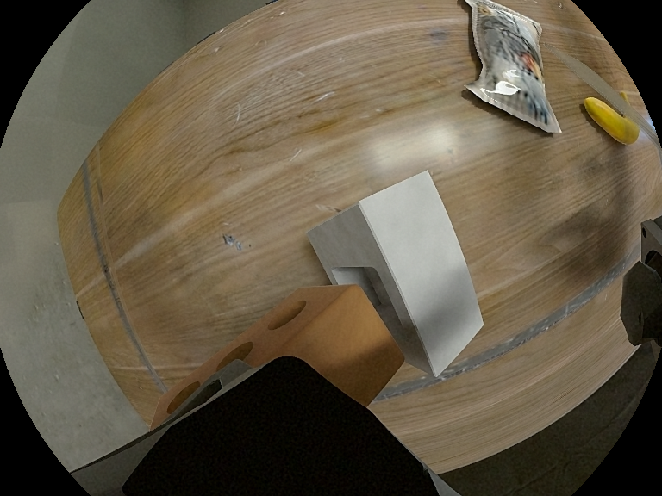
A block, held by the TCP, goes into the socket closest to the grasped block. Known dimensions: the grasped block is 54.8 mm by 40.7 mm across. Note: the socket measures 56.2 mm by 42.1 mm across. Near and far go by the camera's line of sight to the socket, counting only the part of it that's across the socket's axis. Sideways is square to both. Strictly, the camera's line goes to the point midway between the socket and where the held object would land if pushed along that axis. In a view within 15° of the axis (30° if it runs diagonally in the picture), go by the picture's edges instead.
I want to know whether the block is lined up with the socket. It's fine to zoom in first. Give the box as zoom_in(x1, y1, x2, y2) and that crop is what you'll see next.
zoom_in(300, 140, 530, 370)
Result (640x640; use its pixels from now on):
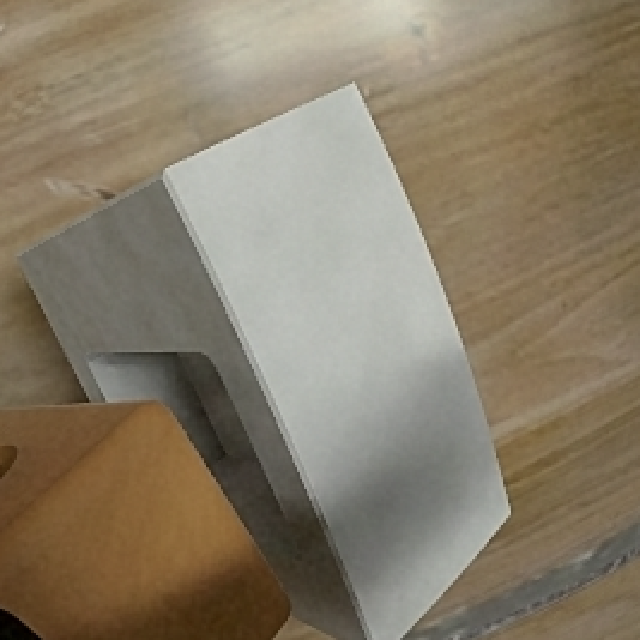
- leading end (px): (134, 493)
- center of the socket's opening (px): (179, 445)
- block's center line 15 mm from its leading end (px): (72, 554)
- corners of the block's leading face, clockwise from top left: (5, 404), (169, 392), (299, 600), (113, 552)
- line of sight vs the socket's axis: 70°
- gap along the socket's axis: 16.8 mm
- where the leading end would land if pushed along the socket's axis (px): (210, 441)
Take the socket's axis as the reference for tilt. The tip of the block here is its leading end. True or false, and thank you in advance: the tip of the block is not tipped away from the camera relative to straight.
False
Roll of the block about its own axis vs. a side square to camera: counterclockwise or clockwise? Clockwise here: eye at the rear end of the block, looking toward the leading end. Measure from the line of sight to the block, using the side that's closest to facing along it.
clockwise
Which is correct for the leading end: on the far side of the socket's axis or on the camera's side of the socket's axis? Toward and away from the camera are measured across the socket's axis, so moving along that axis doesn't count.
camera's side
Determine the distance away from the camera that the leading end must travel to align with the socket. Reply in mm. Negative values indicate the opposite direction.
14.4
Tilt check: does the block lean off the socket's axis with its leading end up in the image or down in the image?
up
